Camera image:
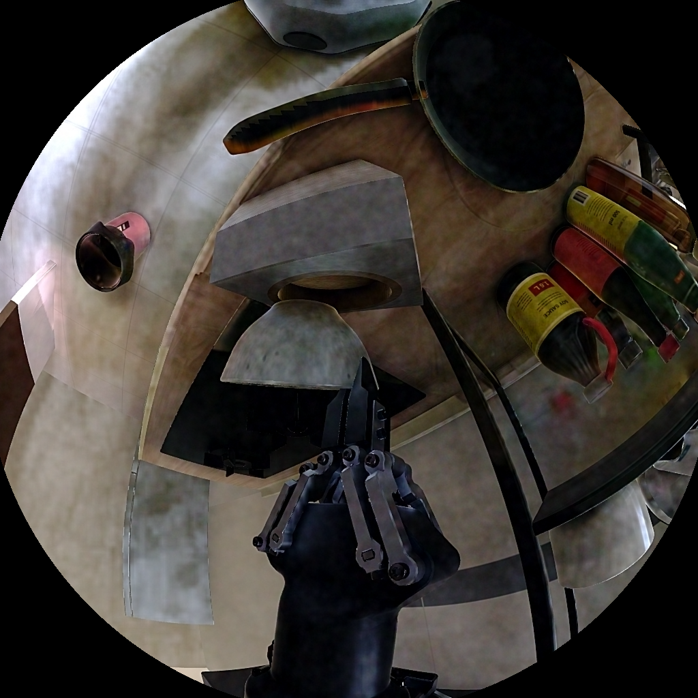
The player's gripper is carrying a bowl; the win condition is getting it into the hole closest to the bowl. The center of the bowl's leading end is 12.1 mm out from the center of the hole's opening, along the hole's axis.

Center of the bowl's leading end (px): (304, 311)
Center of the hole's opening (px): (334, 296)
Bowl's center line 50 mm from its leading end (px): (299, 377)
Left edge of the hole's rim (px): (278, 297)
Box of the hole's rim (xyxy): [277, 275, 391, 309]
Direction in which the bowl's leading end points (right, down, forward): [0.03, -0.98, 0.17]
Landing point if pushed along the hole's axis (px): (304, 295)
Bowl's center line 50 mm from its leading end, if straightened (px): (305, 378)
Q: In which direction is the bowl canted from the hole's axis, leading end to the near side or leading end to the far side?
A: Far side
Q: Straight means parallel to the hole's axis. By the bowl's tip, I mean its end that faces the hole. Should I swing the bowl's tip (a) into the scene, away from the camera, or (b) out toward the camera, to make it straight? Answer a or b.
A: b
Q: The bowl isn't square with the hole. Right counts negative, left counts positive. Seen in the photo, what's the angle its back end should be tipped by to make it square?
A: -5°
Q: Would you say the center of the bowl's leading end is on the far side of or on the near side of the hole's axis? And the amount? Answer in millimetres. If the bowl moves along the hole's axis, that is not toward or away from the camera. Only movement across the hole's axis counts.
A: Unclear from this view: probably between 6 mm to the near side and 5 mm to the far side. A closer look or another angle would help.
